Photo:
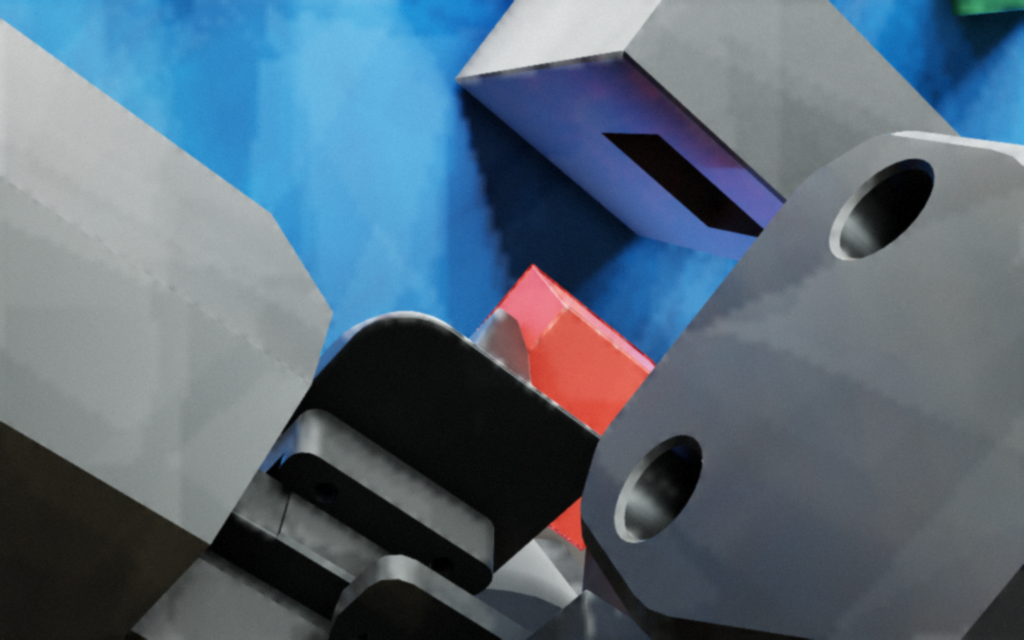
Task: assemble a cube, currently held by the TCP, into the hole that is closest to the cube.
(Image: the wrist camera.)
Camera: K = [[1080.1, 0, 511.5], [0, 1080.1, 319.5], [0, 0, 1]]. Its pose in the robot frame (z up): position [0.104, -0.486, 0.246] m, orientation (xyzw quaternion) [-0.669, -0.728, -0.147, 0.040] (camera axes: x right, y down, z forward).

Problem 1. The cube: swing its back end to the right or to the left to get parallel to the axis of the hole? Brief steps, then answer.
Leading end at [614, 335]
10 mm back along its center line: [575, 380]
If it were straight, that would be at [578, 382]
The difference has a component of 3.7 px to the left
At about 5.93 px/mm, that's 3.7 / 5.93 = 0.6 mm
Its back end leans asin(0.6 / 10) = 3° that way, so its leading end points to the right
Answer: right
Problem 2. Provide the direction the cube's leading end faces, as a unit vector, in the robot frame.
[-0.83, 0.54, 0.14]
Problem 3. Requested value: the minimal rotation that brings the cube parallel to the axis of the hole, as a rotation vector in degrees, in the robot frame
[-4, -7, 1]
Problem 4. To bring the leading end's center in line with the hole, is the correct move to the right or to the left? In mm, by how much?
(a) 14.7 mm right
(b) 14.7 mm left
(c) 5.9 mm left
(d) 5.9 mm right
c
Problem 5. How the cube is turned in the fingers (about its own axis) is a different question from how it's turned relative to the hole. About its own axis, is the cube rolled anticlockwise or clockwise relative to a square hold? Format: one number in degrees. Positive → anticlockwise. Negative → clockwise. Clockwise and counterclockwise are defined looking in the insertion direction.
1
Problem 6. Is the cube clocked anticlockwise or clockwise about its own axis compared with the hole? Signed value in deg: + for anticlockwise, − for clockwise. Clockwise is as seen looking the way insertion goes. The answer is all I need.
1
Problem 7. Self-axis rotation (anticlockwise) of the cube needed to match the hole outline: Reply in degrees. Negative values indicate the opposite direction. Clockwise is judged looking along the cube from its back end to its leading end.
-1
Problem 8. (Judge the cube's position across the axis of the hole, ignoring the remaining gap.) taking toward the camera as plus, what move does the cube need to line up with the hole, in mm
-21.2 mm
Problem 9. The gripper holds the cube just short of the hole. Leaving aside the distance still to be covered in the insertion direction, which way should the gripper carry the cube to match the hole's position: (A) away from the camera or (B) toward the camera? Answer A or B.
A
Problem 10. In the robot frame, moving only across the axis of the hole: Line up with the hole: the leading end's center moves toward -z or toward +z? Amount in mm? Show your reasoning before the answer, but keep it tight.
Move to the right ≈ -5.9 mm, along [0.50, 0.79, 0.36]
Move away from the viewer ≈ 21.2 mm, along [0.19, 0.31, -0.93]
z: -5.9 × 0.36 + 21.2 × -0.93 = -21.8 mm
Answer: 21.8 mm -z
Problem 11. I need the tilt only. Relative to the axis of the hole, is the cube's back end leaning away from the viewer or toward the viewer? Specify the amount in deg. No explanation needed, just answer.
7 degrees away
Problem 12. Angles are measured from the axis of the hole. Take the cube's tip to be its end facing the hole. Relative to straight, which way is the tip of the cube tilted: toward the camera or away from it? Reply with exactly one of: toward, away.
toward
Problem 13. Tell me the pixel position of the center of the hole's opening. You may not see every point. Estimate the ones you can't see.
[685, 184]
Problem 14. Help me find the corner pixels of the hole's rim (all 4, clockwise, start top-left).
[600, 132], [658, 134], [777, 241], [708, 227]
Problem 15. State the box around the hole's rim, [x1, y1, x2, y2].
[600, 132, 777, 241]
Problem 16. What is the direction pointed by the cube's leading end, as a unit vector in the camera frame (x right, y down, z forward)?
[0.64, -0.76, -0.11]
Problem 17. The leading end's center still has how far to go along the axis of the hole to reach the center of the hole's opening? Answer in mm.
32.5 mm
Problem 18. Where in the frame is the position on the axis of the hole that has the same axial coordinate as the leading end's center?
[582, 321]
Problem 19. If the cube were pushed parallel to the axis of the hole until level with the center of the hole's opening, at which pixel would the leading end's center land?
[729, 182]
